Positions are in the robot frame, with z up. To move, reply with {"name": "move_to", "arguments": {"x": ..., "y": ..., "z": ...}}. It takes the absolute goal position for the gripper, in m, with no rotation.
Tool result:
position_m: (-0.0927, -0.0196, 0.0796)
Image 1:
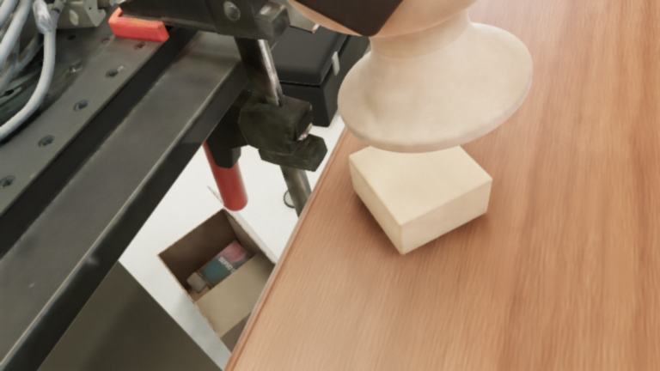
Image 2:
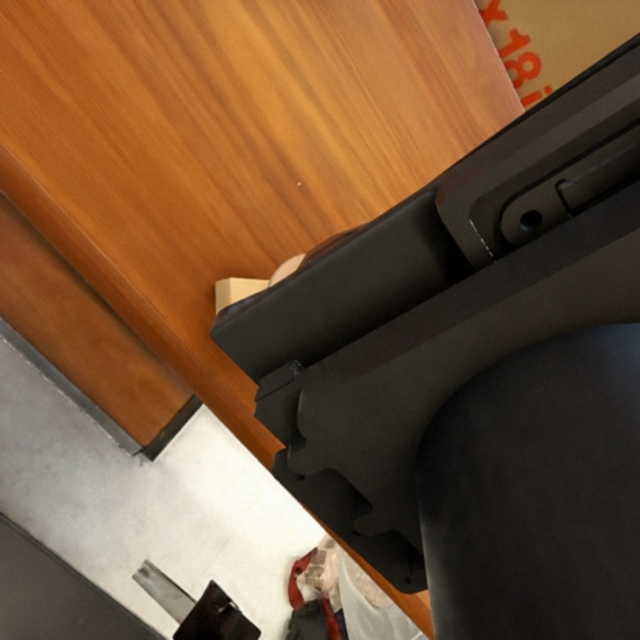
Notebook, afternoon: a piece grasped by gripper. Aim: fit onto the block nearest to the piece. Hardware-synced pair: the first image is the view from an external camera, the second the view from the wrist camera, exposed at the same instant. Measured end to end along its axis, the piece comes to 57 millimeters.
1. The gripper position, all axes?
(-0.0927, -0.0196, 0.0796)
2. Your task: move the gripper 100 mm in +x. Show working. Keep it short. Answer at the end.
Now at (-0.0927, -0.0196, 0.0796)
Move by (0.1000, 0.0000, 0.0000)
x: -0.0927 + 0.1000 = 0.0073
y: -0.0196 + 0.0000 = -0.0196
z: 0.0796 + 0.0000 = 0.0796
Answer: {"name": "move_to", "arguments": {"x": 0.0073, "y": -0.0196, "z": 0.0796}}
